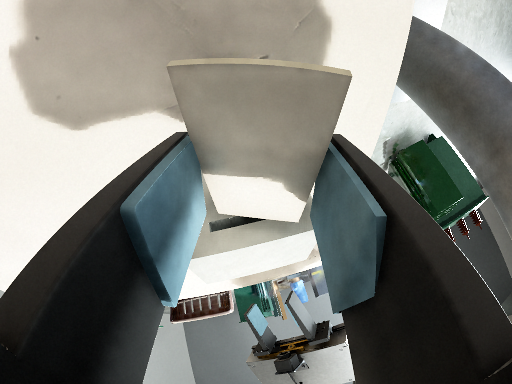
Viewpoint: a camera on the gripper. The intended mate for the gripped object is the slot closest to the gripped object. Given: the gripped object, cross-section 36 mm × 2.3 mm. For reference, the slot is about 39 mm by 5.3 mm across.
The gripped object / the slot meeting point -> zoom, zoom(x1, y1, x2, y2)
zoom(170, 0, 440, 270)
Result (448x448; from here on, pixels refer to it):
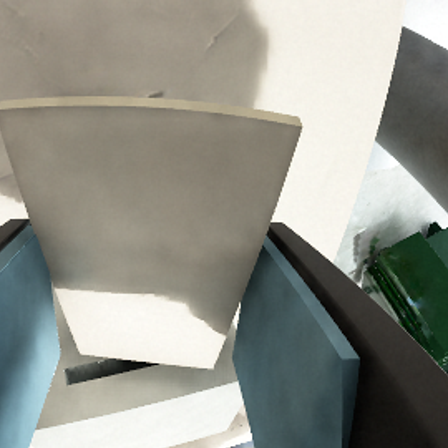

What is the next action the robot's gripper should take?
Swing the gripped object's rear end 5 deg away from the viewer, pivoting on its leading end. Roll it 22 deg anticlockwise, as seen from its rear end. Move the gripped object 3.7 mm to the left and 1.4 mm away from the viewer. Then push it straight in.

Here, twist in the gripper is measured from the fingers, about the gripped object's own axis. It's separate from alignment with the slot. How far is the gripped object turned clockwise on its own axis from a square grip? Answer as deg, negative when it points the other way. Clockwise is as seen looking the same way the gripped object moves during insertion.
6

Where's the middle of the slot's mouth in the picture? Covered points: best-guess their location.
(132, 361)

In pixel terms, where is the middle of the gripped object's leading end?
(146, 358)

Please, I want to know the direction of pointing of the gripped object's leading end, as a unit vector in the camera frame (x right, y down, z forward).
[0.01, 0.48, 0.88]

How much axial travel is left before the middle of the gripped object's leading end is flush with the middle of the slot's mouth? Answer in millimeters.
4.5 mm

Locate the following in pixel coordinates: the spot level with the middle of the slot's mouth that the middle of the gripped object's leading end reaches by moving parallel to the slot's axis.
(146, 365)

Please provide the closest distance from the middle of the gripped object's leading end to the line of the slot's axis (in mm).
4.0 mm
